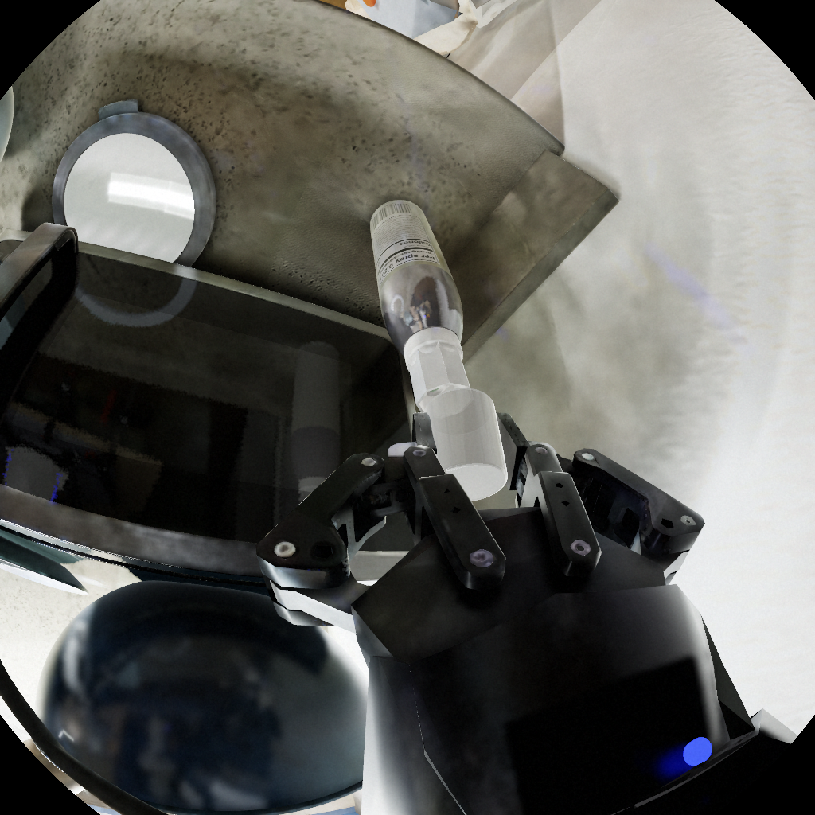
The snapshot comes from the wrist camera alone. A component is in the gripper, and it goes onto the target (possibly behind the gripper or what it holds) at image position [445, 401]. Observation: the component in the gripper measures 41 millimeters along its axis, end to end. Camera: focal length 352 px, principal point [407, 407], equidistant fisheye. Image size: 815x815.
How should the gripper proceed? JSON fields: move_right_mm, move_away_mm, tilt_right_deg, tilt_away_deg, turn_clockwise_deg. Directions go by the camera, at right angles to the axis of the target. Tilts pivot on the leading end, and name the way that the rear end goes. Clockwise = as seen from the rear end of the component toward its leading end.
{"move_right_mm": -5.4, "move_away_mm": -2.0, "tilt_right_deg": 5, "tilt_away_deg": 8, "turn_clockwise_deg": 0}
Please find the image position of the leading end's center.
[459, 413]
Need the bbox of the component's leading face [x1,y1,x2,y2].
[423, 387, 494, 435]
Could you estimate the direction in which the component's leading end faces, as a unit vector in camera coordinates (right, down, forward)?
[-0.02, -0.74, 0.67]
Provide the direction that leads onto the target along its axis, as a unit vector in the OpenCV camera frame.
[-0.14, -0.80, 0.58]
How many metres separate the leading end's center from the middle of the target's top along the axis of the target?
0.0078 m
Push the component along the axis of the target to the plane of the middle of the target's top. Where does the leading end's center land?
[456, 401]
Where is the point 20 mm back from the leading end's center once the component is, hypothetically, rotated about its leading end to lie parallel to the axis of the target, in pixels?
[468, 448]
